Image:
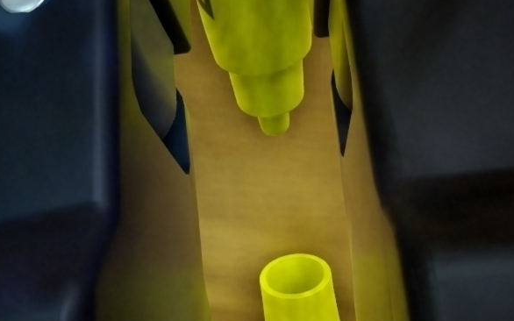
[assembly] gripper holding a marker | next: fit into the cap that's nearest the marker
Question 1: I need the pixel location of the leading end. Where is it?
(276, 134)

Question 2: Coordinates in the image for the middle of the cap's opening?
(294, 274)

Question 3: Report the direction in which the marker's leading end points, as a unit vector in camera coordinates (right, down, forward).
[0.15, 0.70, 0.70]

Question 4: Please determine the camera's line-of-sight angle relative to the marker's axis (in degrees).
49

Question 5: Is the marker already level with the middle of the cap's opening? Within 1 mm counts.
no

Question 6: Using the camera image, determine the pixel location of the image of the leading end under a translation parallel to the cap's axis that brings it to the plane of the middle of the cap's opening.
(298, 279)

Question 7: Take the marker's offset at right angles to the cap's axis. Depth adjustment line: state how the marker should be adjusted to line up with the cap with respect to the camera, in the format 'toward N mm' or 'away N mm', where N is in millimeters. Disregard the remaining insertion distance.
away 2 mm

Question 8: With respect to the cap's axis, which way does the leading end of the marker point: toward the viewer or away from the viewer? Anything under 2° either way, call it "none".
away

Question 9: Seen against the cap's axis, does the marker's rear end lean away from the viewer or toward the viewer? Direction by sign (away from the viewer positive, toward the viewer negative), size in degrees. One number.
-19
